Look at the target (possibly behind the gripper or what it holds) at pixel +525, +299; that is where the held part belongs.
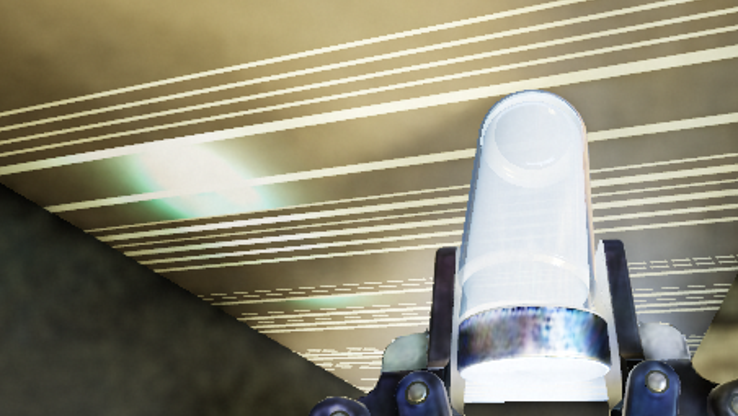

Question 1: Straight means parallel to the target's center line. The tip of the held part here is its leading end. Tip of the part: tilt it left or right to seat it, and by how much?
Right by 4°

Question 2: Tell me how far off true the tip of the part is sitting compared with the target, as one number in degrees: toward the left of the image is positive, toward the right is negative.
4°

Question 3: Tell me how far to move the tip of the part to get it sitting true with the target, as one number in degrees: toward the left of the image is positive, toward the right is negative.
-4°

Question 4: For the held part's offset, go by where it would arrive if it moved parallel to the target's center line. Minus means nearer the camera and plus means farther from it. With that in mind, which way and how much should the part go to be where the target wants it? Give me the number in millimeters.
-2.7 mm

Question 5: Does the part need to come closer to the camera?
Yes.

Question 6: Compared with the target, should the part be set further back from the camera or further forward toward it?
Further forward

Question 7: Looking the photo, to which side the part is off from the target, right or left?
Right

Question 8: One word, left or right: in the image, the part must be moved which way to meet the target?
left

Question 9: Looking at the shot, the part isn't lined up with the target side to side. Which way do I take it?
Left

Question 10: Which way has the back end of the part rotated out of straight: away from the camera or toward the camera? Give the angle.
Away from the camera, 10°

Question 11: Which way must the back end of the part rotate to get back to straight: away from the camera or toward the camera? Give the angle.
Toward the camera, 10°
